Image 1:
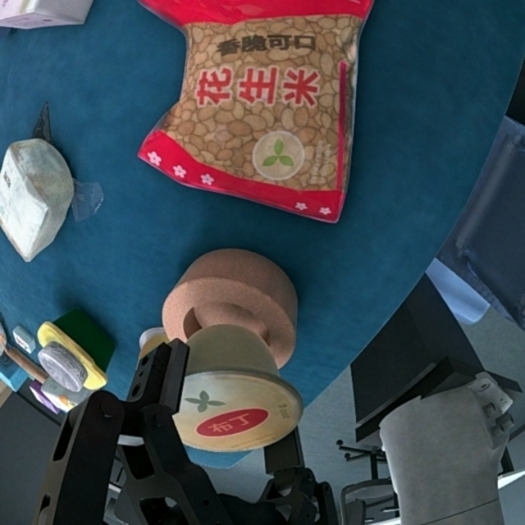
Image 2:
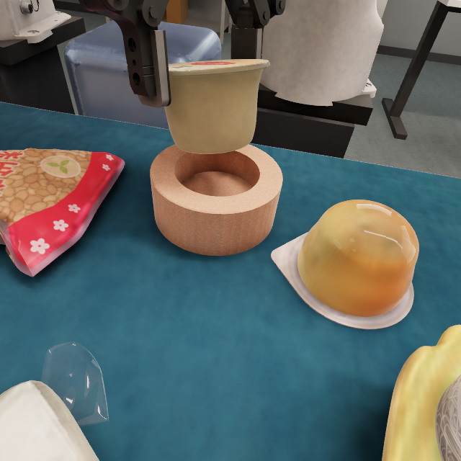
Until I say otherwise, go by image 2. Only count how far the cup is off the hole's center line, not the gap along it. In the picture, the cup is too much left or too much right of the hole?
Too much left
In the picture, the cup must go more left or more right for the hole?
More right
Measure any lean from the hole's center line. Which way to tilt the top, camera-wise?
Toward the camera.
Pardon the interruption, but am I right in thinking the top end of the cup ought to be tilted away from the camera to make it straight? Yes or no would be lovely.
No
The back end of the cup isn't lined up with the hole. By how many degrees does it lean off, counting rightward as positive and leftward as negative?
-7°
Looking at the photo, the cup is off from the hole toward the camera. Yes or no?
No
